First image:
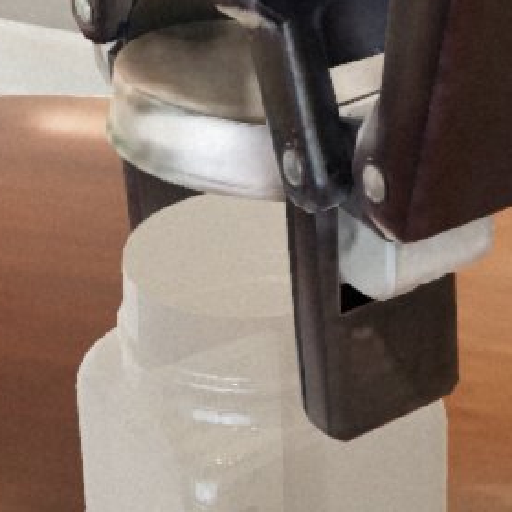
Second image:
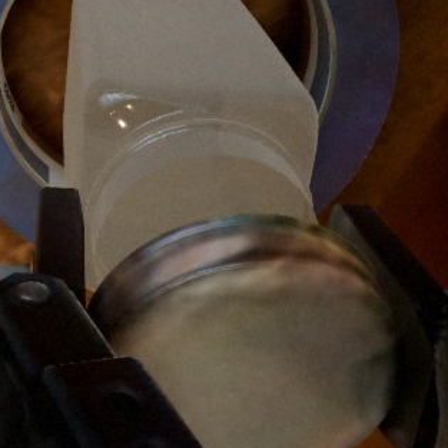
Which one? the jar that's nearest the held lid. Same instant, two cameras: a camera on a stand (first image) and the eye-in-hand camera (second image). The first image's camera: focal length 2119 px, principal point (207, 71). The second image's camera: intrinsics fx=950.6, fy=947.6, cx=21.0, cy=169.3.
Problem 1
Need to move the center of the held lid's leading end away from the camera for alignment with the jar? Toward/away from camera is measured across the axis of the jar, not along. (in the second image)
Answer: no
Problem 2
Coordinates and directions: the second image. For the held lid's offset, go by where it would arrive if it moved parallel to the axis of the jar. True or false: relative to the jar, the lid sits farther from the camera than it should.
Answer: True
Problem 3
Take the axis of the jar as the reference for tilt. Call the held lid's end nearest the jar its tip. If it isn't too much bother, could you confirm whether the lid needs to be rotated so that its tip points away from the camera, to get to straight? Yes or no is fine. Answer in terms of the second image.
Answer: Yes
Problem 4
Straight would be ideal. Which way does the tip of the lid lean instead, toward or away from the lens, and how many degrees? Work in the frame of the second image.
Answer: Toward the lens, 9°
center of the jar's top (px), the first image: (251, 248)
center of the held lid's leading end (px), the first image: (268, 139)
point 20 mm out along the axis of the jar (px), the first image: (246, 121)
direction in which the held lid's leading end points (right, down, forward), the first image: [-0.06, 0.94, 0.34]
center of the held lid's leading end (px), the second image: (231, 335)
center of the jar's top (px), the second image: (207, 258)
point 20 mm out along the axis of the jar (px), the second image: (228, 327)
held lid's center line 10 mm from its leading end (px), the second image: (244, 384)
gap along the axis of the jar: 15 mm
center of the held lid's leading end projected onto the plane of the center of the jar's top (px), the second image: (215, 283)
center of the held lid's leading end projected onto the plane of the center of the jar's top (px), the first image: (272, 233)
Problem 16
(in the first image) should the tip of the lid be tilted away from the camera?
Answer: yes
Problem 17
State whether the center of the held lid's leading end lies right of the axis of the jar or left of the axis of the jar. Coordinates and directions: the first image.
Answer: right
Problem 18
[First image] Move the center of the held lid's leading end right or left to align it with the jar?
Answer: left
